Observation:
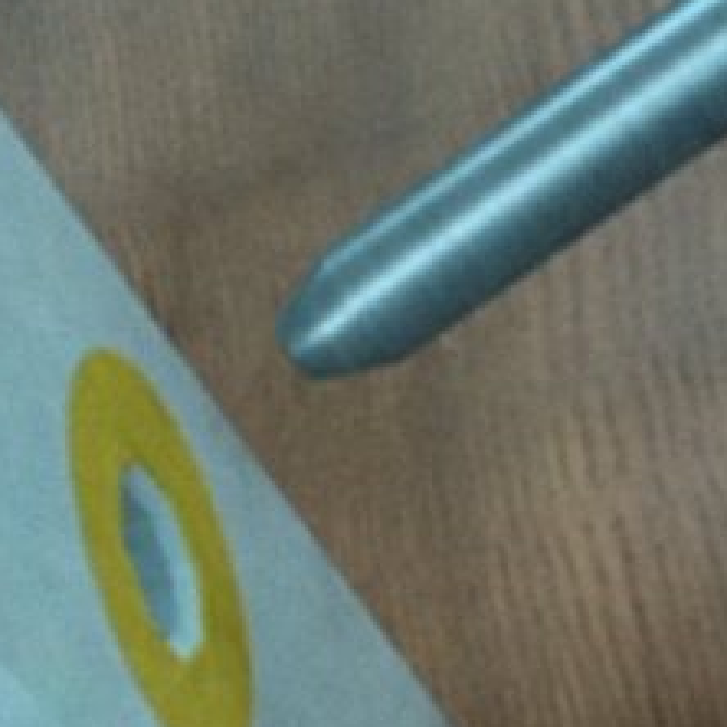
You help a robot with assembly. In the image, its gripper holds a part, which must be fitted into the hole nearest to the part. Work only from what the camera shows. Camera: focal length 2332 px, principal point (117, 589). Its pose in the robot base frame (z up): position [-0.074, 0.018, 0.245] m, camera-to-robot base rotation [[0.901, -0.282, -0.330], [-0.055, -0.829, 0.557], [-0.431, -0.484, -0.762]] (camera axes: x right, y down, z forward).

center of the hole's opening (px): (165, 559)
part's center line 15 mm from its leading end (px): (507, 203)
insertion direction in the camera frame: [-0.90, 0.28, 0.33]
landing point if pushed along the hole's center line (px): (129, 410)

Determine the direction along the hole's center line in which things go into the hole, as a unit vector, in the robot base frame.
[-1.00, 0.00, 0.00]

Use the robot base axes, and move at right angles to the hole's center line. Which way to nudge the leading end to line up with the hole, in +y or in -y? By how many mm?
9 mm -y

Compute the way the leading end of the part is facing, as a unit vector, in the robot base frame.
[-0.95, -0.29, -0.09]

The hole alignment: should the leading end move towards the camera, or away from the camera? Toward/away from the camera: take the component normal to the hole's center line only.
towards

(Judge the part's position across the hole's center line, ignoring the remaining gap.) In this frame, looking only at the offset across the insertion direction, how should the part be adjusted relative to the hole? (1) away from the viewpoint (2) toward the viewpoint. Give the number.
2

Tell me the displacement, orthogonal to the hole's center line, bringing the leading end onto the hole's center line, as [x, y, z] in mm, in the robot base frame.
[0.0, -8.6, -3.7]

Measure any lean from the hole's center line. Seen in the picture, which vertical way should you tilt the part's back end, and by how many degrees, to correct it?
Down, 16°

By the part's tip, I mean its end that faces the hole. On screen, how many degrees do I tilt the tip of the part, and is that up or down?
16°, up

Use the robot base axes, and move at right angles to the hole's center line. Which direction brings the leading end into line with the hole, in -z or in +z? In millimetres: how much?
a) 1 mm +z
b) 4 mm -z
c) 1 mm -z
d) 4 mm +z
b

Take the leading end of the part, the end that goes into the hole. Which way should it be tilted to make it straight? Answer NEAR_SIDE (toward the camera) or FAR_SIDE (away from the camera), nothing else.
FAR_SIDE

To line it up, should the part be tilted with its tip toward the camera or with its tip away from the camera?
Tilt it 6° with its tip away from the camera.
